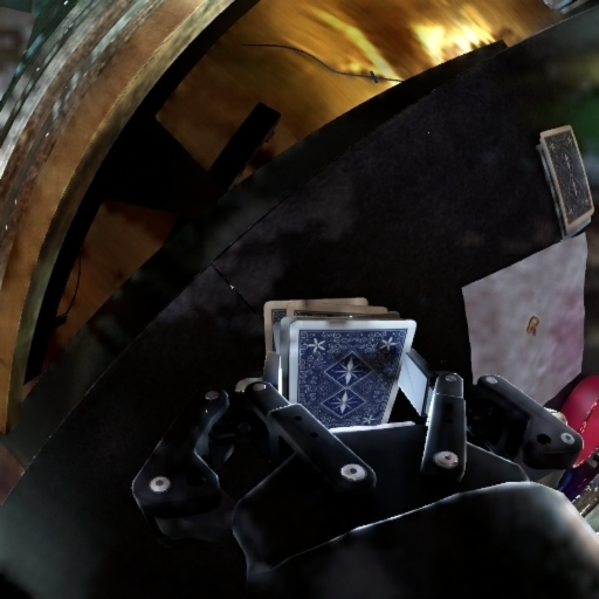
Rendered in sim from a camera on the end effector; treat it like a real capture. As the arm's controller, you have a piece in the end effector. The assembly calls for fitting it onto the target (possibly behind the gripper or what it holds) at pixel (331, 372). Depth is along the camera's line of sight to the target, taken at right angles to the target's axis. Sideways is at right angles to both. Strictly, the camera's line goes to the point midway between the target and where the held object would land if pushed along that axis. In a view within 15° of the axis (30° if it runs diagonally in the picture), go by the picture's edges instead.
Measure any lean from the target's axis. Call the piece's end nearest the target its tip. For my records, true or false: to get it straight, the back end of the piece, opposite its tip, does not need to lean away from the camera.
True
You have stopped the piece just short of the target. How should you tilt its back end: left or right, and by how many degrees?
Right, 11.9°
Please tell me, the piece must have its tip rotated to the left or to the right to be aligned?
To the left.
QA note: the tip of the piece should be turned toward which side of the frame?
Left
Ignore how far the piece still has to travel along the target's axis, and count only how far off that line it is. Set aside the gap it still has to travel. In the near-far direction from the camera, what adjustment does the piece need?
Move it farther from the camera.
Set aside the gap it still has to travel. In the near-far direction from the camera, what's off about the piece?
It's too near the camera.
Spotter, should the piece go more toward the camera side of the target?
No
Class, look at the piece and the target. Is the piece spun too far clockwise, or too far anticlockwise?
anticlockwise
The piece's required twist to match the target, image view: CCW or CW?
CW
